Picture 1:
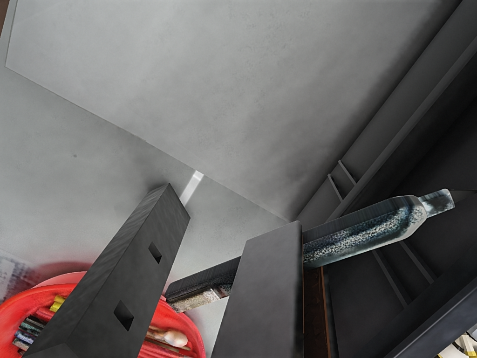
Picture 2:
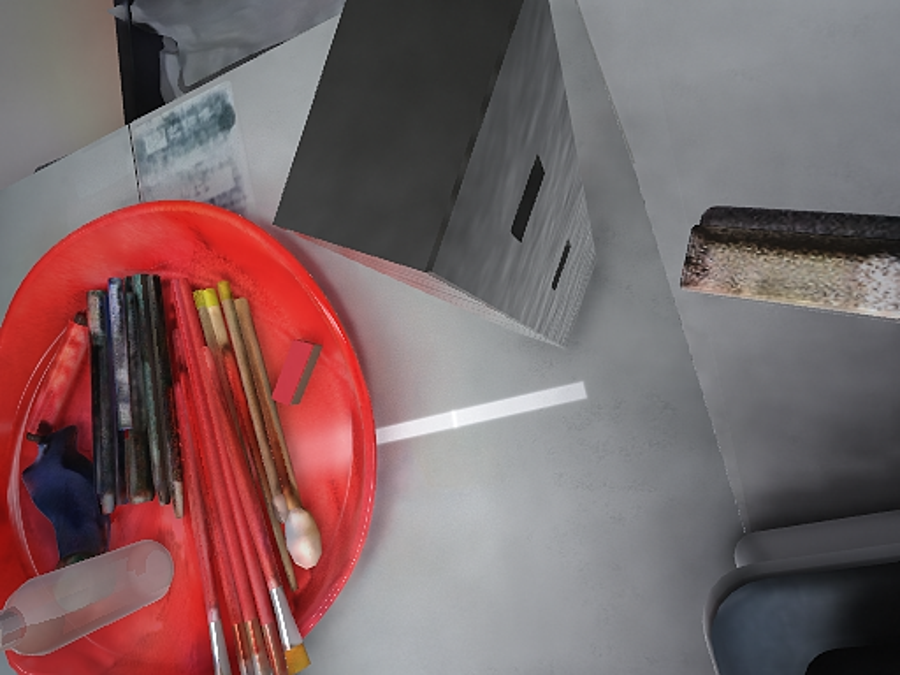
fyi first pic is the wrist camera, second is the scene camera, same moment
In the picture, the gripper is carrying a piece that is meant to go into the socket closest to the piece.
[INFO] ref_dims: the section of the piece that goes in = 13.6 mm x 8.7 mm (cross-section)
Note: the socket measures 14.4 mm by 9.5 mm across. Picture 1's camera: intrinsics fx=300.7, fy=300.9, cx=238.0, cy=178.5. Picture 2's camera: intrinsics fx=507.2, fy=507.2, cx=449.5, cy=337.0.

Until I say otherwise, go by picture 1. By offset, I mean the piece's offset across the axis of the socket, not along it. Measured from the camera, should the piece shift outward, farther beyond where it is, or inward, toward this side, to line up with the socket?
Inward
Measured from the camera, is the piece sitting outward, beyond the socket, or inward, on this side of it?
Outward
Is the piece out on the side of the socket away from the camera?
Yes
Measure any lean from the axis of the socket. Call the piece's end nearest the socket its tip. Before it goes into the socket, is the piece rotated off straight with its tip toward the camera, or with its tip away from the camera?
It's rotated with its tip away from the camera.
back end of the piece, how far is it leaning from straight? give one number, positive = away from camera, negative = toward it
-11.1°
